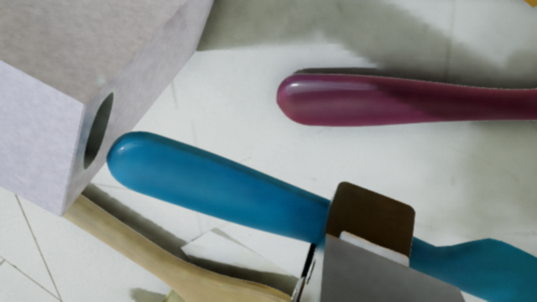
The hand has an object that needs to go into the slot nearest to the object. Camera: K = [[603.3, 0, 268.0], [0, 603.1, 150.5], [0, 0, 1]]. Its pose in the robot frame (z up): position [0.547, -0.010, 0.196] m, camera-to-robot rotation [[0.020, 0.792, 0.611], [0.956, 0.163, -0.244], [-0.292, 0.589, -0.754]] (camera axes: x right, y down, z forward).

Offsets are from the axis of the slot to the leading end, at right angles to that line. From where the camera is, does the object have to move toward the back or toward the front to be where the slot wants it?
front
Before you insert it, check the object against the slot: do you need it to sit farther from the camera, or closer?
Closer
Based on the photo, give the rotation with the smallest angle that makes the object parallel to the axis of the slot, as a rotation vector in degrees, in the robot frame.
[8, -3, -3]
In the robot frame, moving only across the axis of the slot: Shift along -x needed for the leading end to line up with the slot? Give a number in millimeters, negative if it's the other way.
+7.0
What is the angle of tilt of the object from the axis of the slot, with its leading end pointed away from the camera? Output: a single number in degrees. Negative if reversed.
-3
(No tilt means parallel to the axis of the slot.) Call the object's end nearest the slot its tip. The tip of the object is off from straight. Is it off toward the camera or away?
toward
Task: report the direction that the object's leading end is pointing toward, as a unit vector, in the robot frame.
[-0.34, -0.93, 0.14]
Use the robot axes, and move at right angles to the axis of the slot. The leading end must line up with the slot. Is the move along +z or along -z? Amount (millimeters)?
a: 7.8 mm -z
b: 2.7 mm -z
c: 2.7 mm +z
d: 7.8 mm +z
c
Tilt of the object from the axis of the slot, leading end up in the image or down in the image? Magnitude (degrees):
Down, 8°
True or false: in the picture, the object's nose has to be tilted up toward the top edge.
True
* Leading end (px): [108, 152]
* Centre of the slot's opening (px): [97, 133]
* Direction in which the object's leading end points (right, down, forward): [-0.94, -0.34, -0.09]
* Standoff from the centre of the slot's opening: 3.4 mm
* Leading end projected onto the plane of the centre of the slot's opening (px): [97, 146]
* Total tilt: 9°
